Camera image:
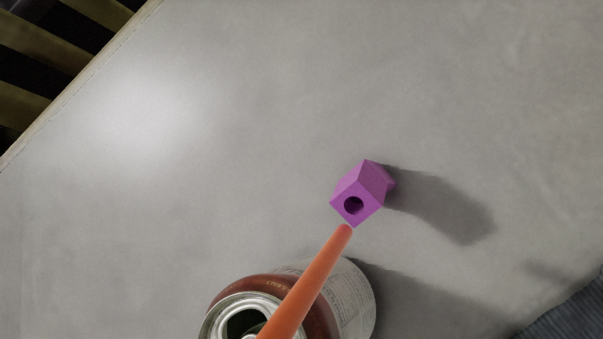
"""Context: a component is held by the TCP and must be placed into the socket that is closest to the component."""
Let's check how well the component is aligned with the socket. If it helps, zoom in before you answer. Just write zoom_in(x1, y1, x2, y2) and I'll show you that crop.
zoom_in(290, 150, 400, 260)
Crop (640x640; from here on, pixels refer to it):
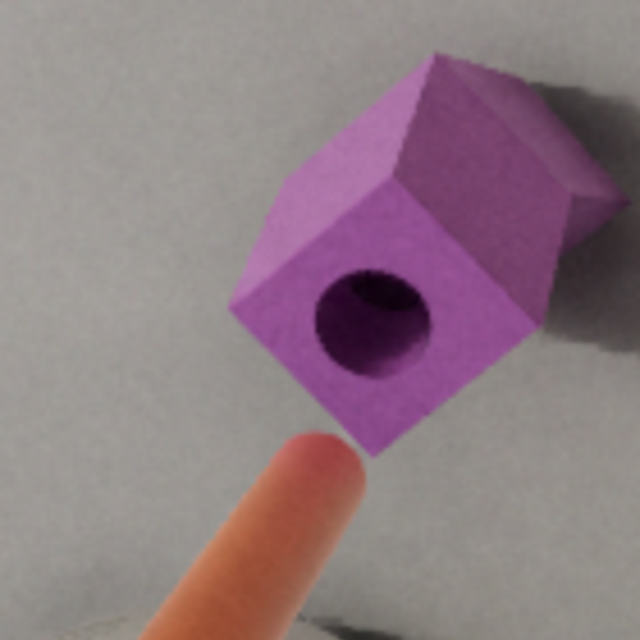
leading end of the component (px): (318, 478)
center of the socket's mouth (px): (373, 324)
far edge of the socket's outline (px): (356, 374)
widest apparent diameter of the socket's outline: 119 px
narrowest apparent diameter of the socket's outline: 106 px
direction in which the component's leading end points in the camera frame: [0.22, -0.11, 0.97]
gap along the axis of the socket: 31 mm
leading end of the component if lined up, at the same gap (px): (320, 481)
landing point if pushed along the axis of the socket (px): (371, 321)
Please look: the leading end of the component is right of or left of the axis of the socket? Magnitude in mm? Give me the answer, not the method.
0 mm
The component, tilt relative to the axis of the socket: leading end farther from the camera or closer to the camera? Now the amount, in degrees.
14 degrees farther
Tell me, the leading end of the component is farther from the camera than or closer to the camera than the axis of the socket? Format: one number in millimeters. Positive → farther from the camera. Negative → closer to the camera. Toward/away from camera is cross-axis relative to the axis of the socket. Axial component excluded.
0
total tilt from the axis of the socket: 14 degrees
